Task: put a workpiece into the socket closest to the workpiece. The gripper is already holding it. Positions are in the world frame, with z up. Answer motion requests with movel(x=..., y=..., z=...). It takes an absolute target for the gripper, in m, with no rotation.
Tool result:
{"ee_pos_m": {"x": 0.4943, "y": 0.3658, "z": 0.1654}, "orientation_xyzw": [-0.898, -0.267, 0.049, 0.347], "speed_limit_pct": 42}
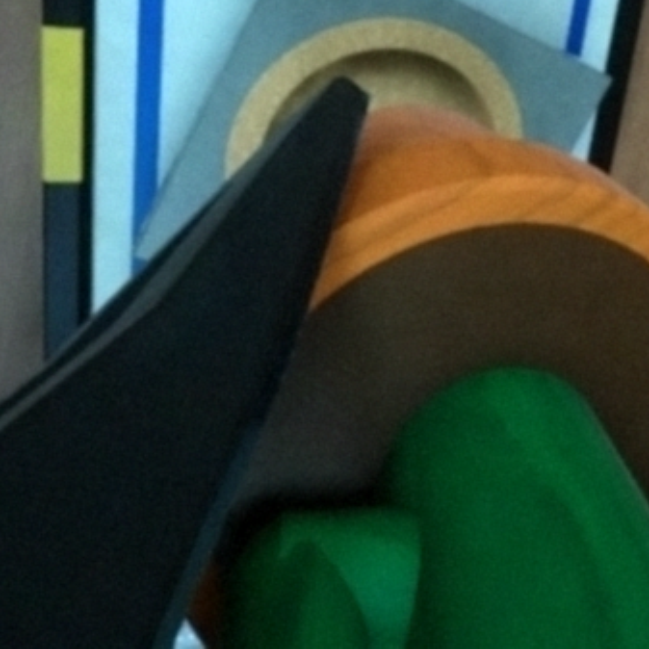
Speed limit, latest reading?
42%
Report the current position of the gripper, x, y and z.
{"x": 0.4943, "y": 0.3658, "z": 0.1654}
